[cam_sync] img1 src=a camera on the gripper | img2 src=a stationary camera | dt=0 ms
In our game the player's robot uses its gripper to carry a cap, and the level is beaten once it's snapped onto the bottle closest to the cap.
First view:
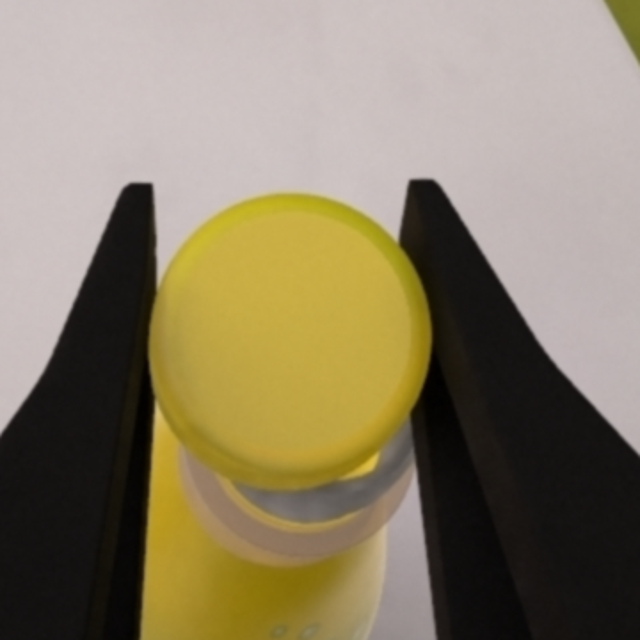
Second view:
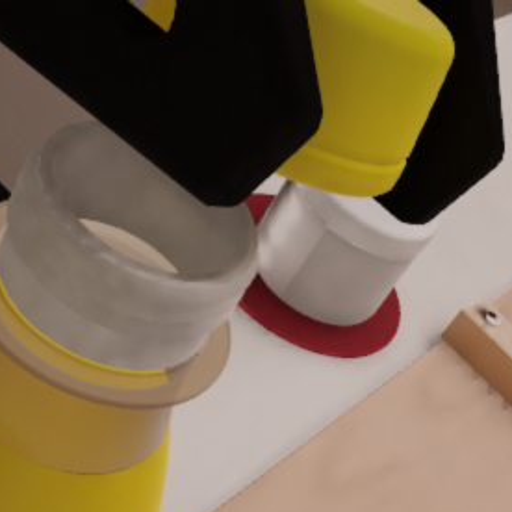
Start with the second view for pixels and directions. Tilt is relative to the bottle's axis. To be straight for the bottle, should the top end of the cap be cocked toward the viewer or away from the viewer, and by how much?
Toward the viewer, 15°
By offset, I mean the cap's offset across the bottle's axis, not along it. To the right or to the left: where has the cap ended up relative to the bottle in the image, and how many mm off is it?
To the right, 6.0 mm
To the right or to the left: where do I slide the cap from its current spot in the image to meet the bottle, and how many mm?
To the left, 6.0 mm
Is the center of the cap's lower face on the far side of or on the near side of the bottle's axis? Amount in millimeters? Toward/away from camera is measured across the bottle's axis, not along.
far side, 5.9 mm
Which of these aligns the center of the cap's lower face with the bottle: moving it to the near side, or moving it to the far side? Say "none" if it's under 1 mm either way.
near side
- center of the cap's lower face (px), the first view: (283, 350)
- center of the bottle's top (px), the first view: (328, 392)
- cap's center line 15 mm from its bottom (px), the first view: (291, 331)
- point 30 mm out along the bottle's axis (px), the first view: (394, 299)
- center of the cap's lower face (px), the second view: (262, 122)
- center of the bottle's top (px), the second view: (153, 200)
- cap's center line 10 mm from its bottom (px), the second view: (302, 38)
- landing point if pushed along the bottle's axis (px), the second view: (216, 201)
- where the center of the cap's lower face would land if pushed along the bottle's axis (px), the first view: (263, 384)
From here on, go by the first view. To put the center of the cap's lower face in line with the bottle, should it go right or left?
right
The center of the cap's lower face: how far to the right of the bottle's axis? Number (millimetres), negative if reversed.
-8.4
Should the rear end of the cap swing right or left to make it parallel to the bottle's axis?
right
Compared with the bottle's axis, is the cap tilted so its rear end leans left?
yes
